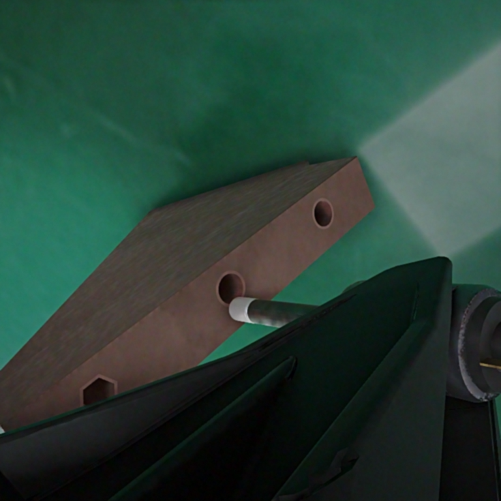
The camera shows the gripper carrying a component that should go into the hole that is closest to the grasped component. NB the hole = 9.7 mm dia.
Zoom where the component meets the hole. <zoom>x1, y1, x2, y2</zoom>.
<zoom>190, 240, 310, 360</zoom>
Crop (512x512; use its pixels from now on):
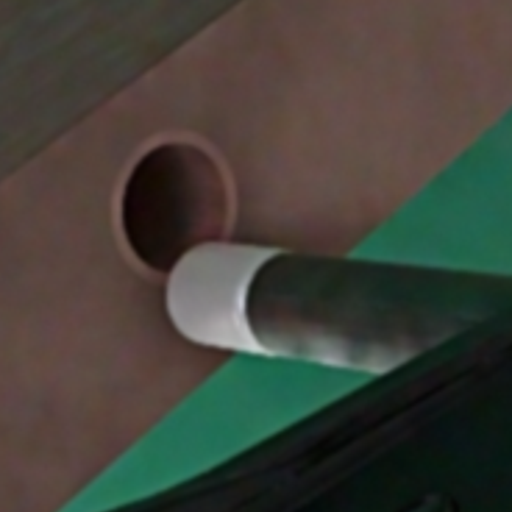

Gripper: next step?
Tilt the component's back end 4° farther from the camera, pivoting on its leading end. Shift the component 0.006 m up in the image and 0.002 m closer to the camera. Then slide it straight in.

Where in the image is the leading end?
(204, 291)

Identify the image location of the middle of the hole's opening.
(175, 207)

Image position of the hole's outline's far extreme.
(226, 214)

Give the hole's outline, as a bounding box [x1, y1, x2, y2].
[122, 142, 226, 273]

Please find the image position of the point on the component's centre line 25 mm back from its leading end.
(423, 322)

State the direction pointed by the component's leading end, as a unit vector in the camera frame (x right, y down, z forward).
[-0.58, 0.02, 0.82]

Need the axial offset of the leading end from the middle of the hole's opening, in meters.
0.003 m

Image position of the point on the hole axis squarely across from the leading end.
(197, 209)

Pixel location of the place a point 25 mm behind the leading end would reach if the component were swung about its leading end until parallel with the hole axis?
(442, 327)

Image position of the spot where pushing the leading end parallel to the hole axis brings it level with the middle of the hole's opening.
(182, 288)

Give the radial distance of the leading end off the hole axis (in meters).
0.006 m
